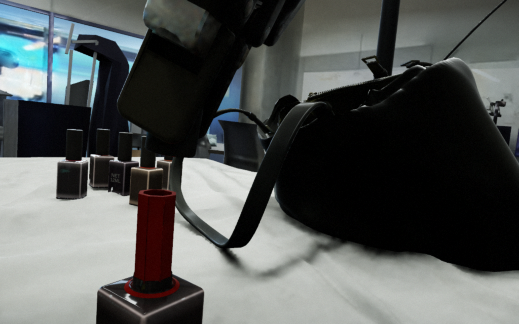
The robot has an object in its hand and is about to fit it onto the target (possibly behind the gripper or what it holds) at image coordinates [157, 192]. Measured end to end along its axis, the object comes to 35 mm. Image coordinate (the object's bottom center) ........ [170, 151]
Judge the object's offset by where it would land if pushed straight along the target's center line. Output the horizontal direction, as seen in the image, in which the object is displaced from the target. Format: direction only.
right
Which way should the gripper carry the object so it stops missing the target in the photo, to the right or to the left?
It should carry it to the left.
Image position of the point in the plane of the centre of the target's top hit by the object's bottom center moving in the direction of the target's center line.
[167, 191]
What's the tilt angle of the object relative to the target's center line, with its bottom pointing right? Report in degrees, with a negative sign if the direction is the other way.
-5
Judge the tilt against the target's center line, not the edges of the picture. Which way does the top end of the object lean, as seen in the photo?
Right
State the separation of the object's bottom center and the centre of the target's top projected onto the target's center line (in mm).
13.9 mm
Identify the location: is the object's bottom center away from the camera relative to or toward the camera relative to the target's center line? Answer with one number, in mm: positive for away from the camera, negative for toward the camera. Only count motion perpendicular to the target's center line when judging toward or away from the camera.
2.2
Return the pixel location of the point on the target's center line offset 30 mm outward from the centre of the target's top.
[163, 102]
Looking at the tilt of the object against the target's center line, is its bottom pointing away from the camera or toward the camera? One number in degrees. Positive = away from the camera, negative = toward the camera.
6
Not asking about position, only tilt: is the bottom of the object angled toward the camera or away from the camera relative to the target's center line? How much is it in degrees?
away, 6 deg
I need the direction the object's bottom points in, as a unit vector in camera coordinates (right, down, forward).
[-0.20, 0.96, 0.17]
